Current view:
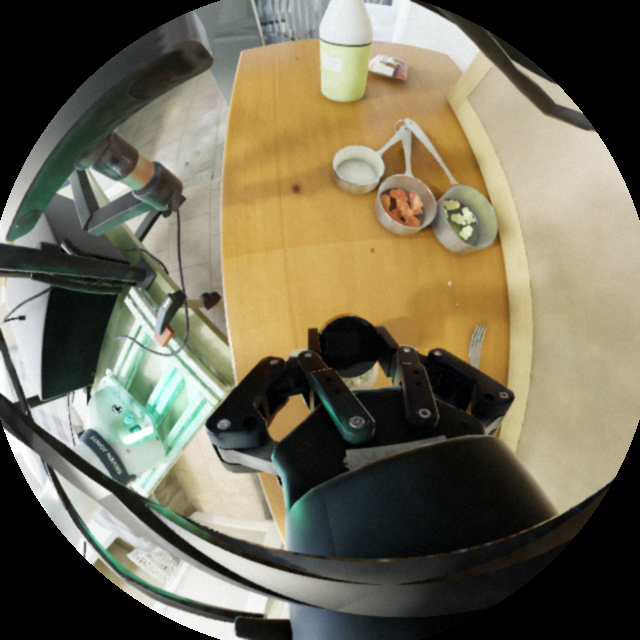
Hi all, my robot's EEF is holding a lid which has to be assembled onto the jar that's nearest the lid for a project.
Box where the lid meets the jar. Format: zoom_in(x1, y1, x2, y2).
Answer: zoom_in(280, 270, 440, 430)
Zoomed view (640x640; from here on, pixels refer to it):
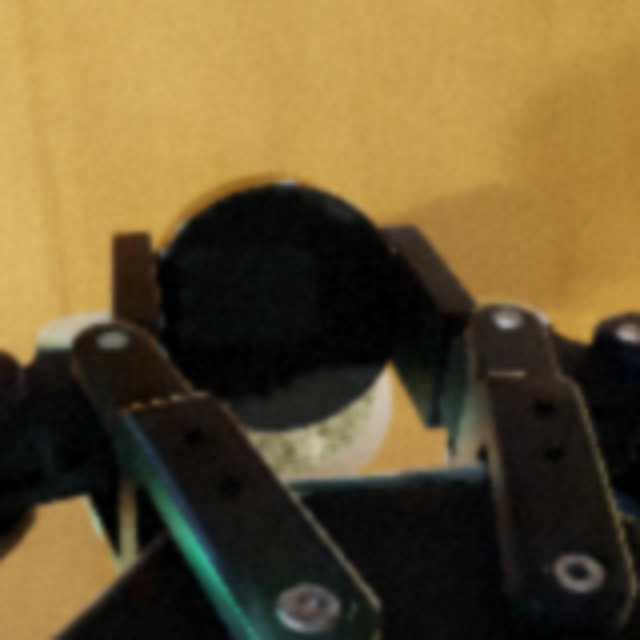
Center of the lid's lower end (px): (268, 294)
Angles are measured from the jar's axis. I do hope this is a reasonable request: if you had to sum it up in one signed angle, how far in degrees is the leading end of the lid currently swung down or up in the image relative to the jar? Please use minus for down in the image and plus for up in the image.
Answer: +7.6°
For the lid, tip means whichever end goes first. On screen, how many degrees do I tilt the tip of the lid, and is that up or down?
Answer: 7.6°, down
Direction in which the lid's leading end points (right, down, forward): [-0.03, -0.18, 0.98]
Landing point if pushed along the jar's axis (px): (260, 280)
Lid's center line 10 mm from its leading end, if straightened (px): (274, 303)
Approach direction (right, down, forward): [0.02, -0.05, 1.00]
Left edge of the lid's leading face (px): (145, 296)
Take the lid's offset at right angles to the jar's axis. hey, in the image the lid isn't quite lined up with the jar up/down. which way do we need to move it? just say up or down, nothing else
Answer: down
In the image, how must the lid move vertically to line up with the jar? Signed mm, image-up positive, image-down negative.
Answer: -24 mm
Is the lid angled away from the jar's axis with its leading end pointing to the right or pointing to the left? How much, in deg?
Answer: Left, 3.2°
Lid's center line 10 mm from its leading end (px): (277, 310)
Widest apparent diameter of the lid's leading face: 245 px
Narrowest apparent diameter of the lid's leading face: 231 px
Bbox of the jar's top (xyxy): [200, 306, 373, 473]
